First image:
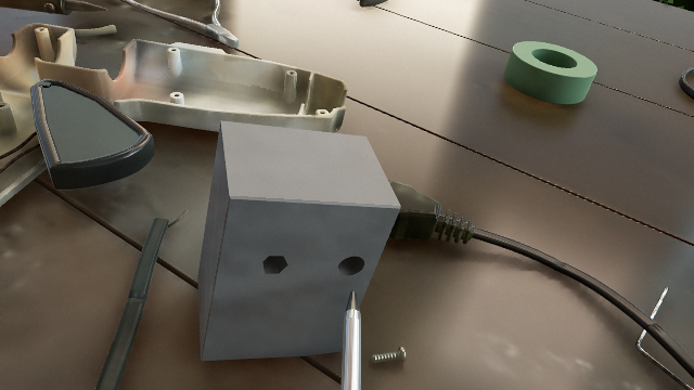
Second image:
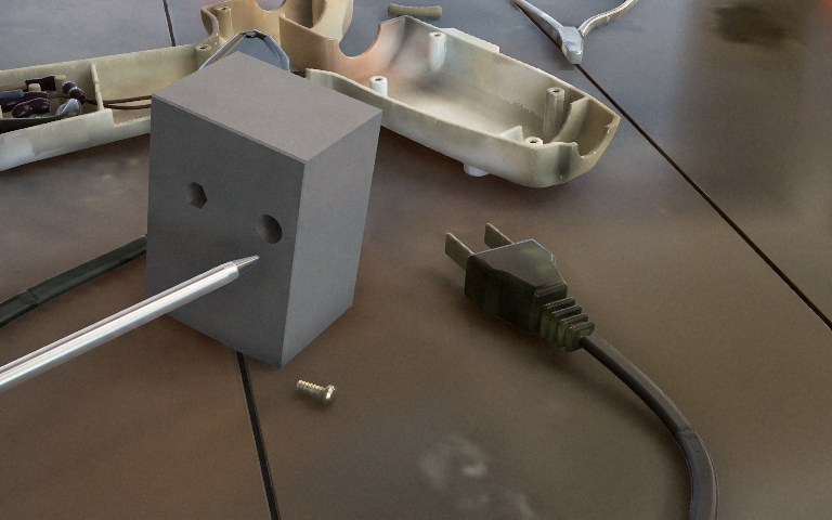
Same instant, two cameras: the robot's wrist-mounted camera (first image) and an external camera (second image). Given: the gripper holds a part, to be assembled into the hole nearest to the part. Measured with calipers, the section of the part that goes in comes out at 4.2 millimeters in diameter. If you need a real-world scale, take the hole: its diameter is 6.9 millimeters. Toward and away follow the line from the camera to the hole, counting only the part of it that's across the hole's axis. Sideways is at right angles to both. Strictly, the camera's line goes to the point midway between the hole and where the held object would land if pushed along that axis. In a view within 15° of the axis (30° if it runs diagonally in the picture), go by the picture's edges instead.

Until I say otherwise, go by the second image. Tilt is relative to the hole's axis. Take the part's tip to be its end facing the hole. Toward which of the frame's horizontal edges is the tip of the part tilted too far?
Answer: Toward the bottom edge

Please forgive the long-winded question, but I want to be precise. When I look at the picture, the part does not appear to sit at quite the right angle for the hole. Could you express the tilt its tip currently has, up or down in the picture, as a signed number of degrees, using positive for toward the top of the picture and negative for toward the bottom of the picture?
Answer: -9°

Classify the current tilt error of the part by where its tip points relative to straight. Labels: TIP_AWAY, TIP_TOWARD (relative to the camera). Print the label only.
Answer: TIP_TOWARD

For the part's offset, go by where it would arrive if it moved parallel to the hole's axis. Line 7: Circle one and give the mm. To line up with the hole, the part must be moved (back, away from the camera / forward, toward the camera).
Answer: Forward, toward the camera, 3.4 mm

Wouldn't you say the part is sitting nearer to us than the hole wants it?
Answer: No

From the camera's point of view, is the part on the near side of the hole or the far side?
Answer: The far side.

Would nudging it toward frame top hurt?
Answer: No
